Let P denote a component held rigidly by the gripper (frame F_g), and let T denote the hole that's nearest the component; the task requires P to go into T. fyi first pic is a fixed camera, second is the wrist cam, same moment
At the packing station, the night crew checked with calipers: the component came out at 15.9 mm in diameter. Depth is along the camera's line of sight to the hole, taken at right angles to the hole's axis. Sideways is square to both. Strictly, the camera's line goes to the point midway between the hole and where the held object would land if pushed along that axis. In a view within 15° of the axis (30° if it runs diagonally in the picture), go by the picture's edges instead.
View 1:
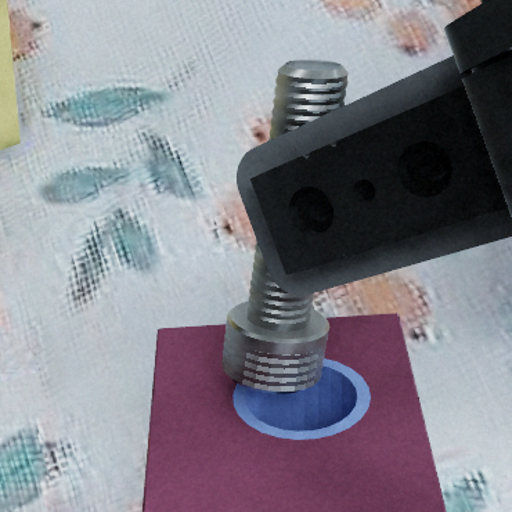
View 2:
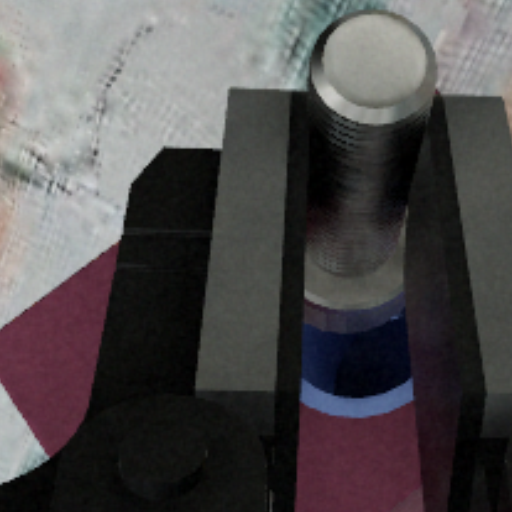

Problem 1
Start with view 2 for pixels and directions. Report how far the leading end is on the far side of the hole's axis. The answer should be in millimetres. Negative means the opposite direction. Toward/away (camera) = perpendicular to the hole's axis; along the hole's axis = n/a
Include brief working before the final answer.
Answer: View 2: leading end at (345, 261), hole at (360, 315)
View 1: leading end at (270, 372), hole at (300, 395)
Let g be the gap along the axis, d the offset away from view 2's camera, and s the offset to the right in view 2
s ≈ 1.5 mm
In view 2 it looks 5.6 mm out along the axis: 0.34 g + 0.94 d - 0.01 s = 5.6
In view 1 it looks 3.9 mm out along the axis: 0.77 g + 0.05 d + 0.63 s = 3.9
Solving: g = 3.5 mm, d = 4.7 mm
Answer: 4.7

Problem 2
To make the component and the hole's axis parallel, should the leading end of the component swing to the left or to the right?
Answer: right

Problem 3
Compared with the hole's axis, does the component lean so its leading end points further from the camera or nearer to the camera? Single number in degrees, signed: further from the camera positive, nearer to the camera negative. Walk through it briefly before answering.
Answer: Leading end at (345, 261)
30 mm back along its center line: (360, 156)
If it were straight, that would be at (278, 148)
The difference has a component of 44.3 px nearer to the camera
At about 10.41 px/mm, that's 44.3 / 10.41 = 4.3 mm
Its rear end leans asin(4.3 / 30) = 8° that way, so its leading end points further from the camera
Answer: 8
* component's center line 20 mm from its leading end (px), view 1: (286, 259)
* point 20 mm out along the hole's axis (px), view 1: (297, 294)
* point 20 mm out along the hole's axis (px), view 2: (321, 252)
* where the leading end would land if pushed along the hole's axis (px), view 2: (351, 271)
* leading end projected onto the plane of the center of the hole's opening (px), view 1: (271, 389)

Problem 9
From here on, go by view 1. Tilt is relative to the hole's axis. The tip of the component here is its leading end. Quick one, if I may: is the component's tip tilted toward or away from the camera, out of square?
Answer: Toward

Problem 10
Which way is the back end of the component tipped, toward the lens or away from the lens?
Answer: Away from the lens
